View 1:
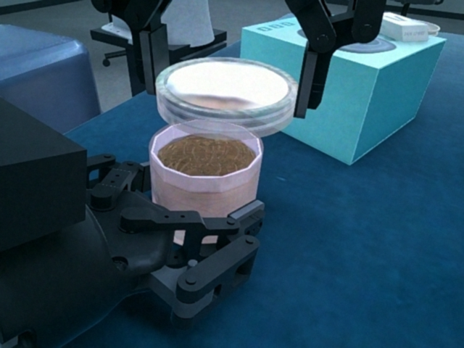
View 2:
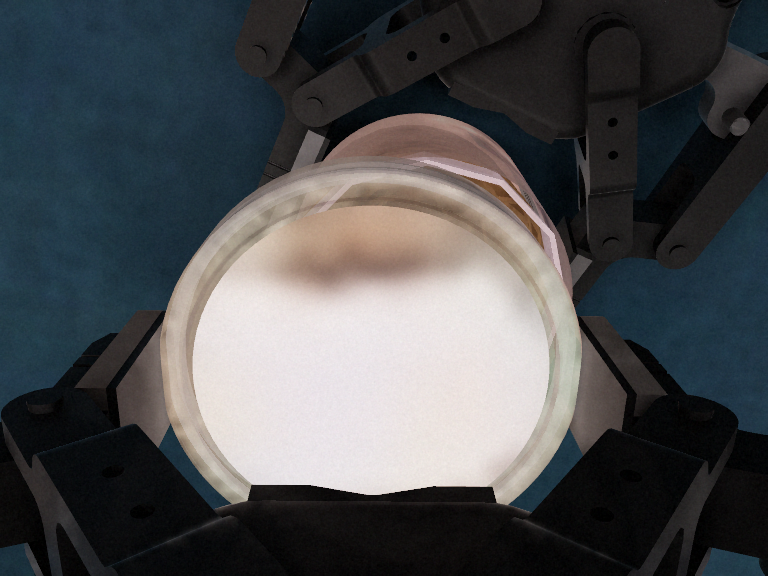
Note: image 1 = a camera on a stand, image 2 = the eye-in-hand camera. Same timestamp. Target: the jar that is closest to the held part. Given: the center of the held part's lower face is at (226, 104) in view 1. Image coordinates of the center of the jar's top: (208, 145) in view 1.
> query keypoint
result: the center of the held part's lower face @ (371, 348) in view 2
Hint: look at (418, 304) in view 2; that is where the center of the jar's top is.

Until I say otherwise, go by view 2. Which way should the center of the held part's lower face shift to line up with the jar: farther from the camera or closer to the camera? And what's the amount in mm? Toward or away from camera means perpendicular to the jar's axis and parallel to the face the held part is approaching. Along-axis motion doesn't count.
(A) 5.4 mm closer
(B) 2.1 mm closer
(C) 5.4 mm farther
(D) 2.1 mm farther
C

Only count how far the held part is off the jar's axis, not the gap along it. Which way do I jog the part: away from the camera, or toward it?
away

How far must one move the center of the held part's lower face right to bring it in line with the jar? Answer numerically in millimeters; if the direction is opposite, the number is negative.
+12.2

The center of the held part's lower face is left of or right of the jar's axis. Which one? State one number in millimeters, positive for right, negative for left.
-12.2

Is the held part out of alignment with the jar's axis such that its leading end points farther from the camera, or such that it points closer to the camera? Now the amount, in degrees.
farther, 1°

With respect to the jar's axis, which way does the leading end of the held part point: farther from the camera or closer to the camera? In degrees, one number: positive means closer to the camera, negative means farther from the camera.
-1
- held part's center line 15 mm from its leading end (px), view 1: (228, 80)
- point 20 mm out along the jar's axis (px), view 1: (208, 119)
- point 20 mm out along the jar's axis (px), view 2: (424, 336)
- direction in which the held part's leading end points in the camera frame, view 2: [-0.02, -0.35, 0.94]
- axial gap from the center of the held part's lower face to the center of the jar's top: 34.2 mm
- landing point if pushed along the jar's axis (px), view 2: (370, 289)
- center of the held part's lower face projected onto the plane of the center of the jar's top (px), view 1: (225, 151)

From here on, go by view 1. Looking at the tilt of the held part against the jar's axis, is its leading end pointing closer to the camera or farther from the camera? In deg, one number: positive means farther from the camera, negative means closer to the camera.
+1
